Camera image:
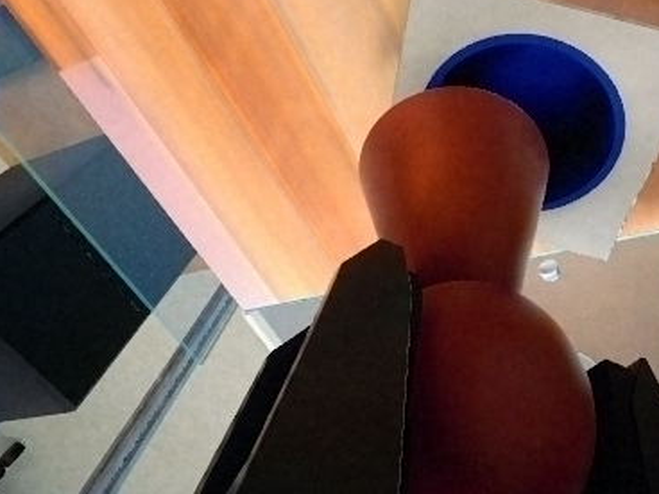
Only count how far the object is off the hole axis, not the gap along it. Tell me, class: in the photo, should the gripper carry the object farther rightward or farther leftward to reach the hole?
It should carry it farther rightward.
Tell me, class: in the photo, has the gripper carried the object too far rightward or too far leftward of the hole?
It has carried it too far leftward.
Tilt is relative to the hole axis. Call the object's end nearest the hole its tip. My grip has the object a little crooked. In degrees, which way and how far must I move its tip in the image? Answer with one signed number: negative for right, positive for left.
-11°
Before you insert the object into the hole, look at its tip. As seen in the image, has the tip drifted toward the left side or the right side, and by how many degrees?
The left side, 11 degrees
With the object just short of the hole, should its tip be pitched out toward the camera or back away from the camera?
Out toward the camera
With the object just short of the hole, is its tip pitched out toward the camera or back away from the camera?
Back away from the camera
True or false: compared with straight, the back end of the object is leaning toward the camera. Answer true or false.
true
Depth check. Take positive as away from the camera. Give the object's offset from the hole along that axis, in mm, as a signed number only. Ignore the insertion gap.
+3.8
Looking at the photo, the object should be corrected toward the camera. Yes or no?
Yes
